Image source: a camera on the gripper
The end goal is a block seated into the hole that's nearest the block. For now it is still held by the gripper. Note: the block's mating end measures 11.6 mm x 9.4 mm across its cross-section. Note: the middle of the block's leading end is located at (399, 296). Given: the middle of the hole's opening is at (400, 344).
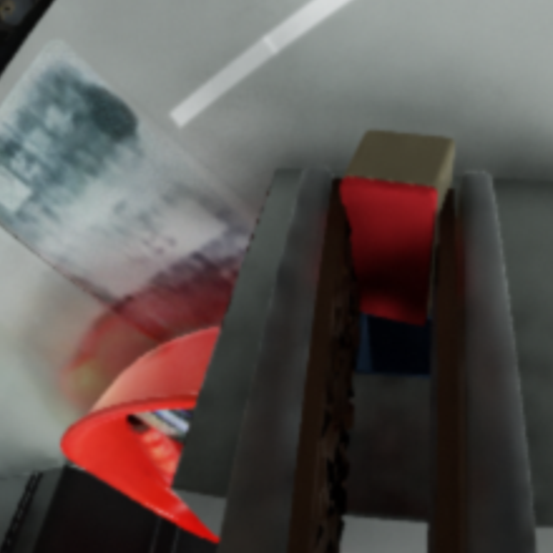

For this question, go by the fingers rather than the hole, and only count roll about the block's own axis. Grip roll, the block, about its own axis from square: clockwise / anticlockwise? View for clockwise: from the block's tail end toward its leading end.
Clockwise
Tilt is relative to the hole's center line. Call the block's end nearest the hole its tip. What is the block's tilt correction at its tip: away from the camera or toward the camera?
The tip needs 9° toward the camera.
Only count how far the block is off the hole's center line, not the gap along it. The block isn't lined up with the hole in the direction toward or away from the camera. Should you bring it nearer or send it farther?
Nearer
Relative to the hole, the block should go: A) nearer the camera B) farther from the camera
A
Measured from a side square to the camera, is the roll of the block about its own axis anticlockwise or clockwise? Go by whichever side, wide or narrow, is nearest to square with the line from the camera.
Clockwise
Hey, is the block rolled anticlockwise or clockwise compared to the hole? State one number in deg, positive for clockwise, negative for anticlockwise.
12
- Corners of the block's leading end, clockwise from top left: (376, 264), (440, 281), (424, 330), (358, 312)
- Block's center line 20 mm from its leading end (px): (397, 224)
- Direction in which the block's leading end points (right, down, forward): [0.01, 0.61, 0.80]
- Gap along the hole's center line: 9.1 mm
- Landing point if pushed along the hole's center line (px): (401, 328)
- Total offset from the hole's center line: 3.4 mm
